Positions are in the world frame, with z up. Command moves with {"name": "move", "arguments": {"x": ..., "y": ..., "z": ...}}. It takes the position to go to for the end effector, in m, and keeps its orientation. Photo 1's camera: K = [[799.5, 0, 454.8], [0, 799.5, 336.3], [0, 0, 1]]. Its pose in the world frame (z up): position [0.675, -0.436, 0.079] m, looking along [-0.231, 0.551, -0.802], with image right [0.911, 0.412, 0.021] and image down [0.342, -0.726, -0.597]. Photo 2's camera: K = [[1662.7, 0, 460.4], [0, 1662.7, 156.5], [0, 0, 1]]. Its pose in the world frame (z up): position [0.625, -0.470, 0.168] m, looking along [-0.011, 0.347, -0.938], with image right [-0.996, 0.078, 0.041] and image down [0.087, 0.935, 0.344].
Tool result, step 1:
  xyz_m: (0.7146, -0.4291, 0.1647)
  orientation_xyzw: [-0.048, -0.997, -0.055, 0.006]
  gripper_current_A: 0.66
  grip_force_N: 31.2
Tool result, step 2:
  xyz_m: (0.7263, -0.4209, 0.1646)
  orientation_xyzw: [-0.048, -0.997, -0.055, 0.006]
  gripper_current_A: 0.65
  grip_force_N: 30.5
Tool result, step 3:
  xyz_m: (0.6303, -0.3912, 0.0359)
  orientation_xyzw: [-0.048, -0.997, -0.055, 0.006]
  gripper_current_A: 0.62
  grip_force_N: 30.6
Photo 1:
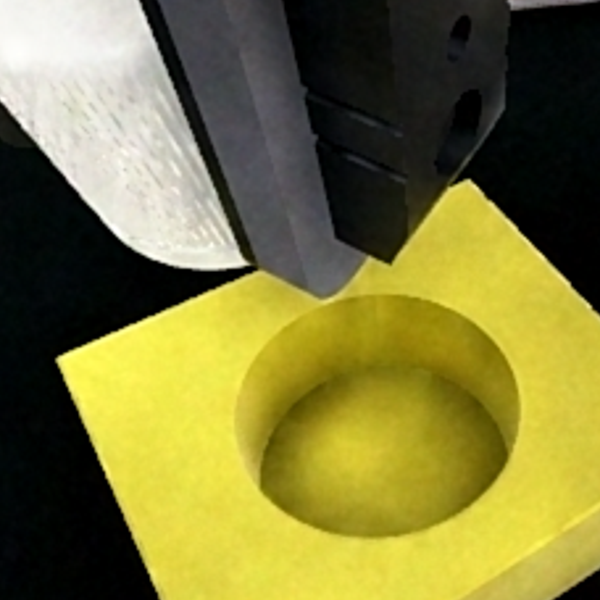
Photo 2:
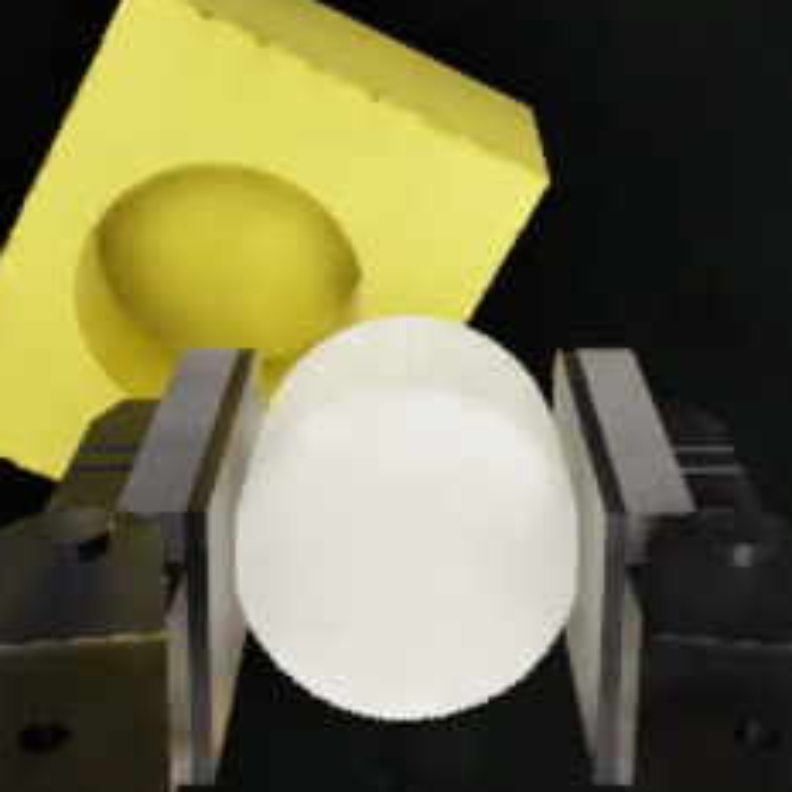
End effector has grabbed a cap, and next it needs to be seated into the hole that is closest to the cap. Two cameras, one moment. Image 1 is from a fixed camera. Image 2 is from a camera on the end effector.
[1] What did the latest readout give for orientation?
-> [-0.048, -0.997, -0.055, 0.006]

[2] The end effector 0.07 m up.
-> {"name": "move", "arguments": {"x": 0.6303, "y": -0.3912, "z": 0.1059}}
